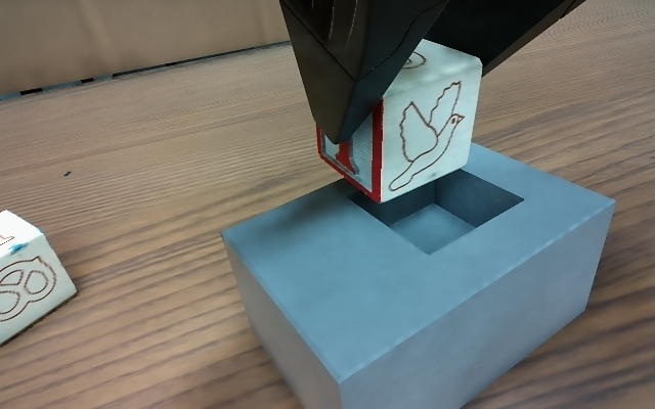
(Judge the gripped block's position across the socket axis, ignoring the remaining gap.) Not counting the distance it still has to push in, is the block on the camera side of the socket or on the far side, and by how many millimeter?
On the far side, 7.8 mm.

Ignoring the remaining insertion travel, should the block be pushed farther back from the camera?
No.

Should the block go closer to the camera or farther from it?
Closer

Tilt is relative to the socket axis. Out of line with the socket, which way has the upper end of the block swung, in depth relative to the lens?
Toward the lens

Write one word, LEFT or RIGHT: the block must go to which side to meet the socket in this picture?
RIGHT

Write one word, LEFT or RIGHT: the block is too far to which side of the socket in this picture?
LEFT

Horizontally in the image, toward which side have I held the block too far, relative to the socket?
The left.

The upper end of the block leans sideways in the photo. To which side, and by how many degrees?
Right, 4°

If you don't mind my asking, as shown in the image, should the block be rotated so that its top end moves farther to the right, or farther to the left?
Its top end should move 4° farther to the left.
